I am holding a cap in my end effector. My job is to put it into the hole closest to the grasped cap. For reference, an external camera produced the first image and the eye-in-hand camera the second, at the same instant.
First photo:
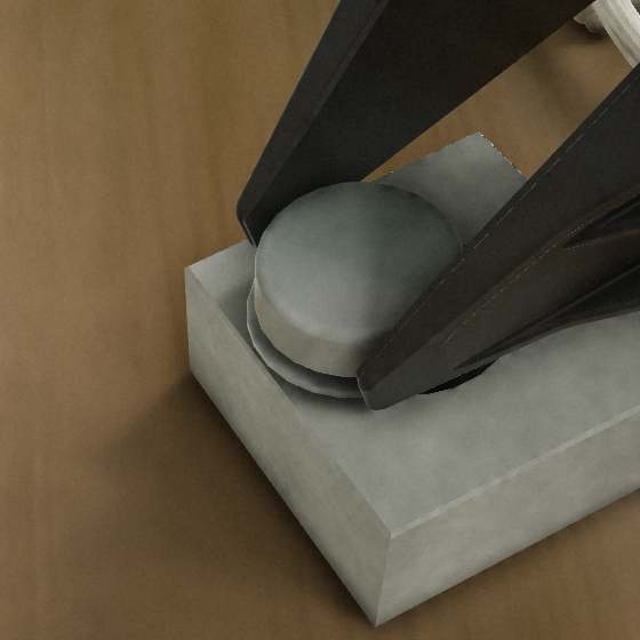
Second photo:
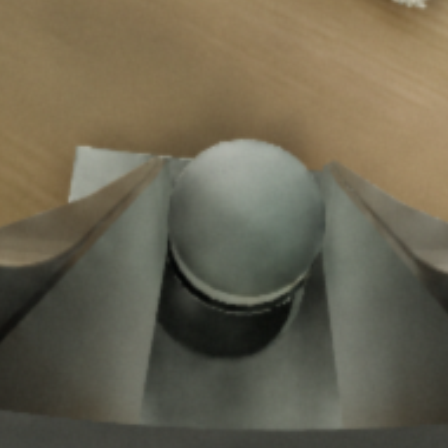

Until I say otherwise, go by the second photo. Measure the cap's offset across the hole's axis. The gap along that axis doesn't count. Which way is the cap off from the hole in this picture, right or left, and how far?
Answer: Right, 2.7 mm

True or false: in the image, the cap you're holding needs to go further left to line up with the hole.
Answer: True

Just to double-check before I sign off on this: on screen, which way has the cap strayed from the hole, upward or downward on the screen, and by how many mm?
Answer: Upward, 7.9 mm

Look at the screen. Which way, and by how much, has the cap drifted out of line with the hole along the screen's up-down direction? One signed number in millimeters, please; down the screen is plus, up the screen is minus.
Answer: -7.9 mm

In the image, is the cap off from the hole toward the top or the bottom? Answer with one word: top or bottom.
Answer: top

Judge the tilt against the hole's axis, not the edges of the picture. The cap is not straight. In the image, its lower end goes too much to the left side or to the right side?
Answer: right

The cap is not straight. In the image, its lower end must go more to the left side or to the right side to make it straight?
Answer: left
